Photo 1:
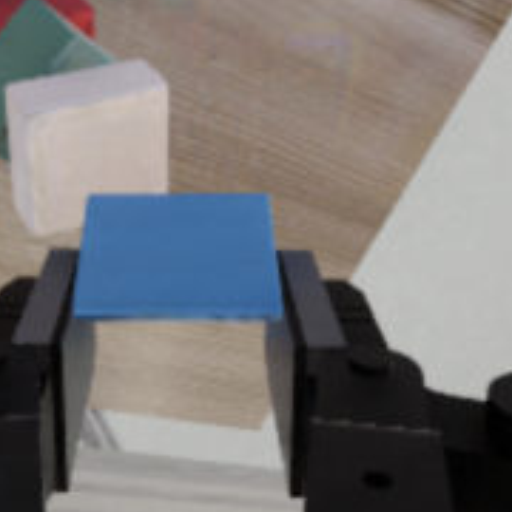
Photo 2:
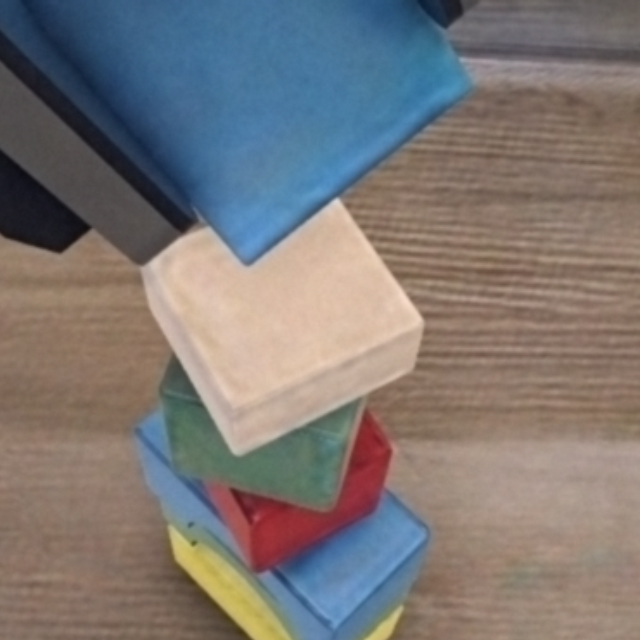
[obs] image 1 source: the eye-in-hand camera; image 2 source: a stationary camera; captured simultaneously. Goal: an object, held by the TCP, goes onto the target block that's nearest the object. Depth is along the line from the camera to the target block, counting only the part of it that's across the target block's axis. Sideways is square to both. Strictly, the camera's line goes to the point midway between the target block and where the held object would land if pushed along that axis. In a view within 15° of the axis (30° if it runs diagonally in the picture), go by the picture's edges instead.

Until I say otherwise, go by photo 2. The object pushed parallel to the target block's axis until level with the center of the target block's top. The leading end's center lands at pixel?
(281, 283)
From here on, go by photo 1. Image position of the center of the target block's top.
(101, 163)
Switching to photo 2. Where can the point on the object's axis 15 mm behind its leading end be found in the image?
(231, 7)
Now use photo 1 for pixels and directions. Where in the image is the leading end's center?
(179, 256)
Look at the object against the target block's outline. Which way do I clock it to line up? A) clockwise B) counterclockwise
A
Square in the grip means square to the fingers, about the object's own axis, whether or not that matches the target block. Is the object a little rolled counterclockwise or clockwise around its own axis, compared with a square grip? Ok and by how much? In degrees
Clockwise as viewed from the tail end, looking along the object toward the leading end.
Counterclockwise, 1°
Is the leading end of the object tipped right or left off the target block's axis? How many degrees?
Right, 24°
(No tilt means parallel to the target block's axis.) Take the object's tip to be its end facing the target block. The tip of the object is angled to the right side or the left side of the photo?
It is angled to the right side.
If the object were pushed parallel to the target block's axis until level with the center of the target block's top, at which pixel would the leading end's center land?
(102, 162)
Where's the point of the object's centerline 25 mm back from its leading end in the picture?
(178, 363)
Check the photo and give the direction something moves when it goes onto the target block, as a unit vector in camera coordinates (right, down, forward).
[-0.39, -0.44, 0.81]
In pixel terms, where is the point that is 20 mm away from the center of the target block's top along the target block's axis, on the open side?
(141, 211)
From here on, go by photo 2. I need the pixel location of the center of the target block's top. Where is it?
(281, 285)
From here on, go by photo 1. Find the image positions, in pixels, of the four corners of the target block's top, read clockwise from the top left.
(23, 113), (170, 83), (170, 207), (34, 241)
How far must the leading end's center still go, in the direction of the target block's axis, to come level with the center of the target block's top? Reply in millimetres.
36 mm
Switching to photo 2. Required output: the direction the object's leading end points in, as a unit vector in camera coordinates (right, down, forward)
[0.26, 0.16, 0.95]
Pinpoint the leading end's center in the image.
(285, 86)
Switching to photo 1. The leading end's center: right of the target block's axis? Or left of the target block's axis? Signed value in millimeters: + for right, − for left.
0
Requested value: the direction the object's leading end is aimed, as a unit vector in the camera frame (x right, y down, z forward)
[0.06, -0.56, 0.83]
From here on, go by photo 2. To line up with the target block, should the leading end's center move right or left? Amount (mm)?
0 mm
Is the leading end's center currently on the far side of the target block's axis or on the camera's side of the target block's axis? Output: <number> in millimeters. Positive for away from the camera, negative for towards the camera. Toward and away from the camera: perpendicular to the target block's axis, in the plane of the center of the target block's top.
0
